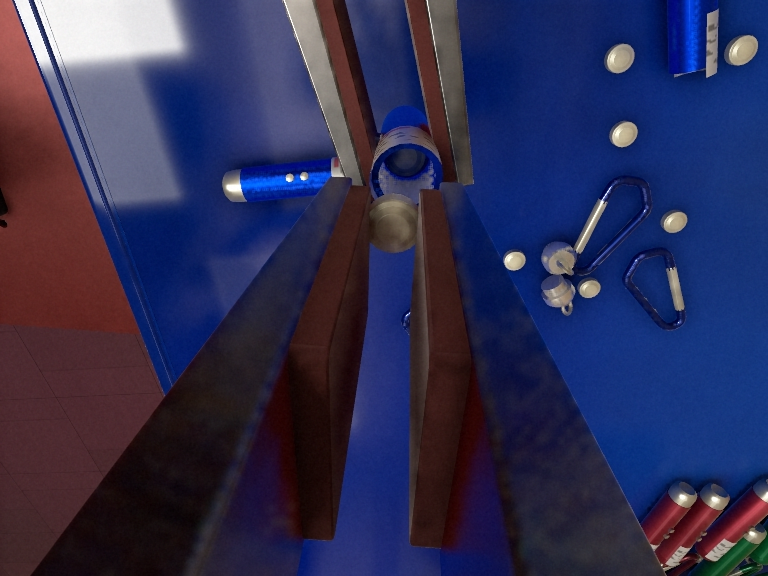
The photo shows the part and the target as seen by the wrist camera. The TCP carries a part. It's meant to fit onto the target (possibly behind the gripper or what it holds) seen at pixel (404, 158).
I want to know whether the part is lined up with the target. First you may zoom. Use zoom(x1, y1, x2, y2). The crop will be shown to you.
zoom(300, 110, 470, 280)
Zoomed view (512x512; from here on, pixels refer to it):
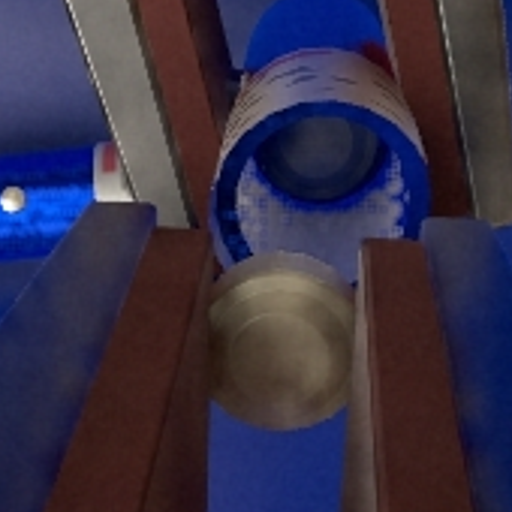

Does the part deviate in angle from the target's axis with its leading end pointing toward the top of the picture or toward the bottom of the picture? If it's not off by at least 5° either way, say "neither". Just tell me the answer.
neither

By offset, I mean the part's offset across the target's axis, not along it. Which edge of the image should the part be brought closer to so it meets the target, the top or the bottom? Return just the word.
top

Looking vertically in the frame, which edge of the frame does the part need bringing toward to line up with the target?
The top edge

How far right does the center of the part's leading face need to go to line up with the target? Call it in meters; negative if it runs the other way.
0.0017

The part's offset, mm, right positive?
-1.7 mm

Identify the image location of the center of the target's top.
(316, 146)

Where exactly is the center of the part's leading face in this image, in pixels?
(282, 330)

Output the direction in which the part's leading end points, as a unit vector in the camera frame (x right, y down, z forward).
[0.05, -0.53, 0.84]

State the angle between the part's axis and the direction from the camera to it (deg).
24

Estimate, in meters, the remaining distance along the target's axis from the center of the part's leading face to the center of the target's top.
Can't tell exactly when looking along the axis: about 0.0230 to 0.0340 m. A side view would settle it.

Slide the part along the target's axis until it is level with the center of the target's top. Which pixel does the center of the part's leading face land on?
(292, 173)
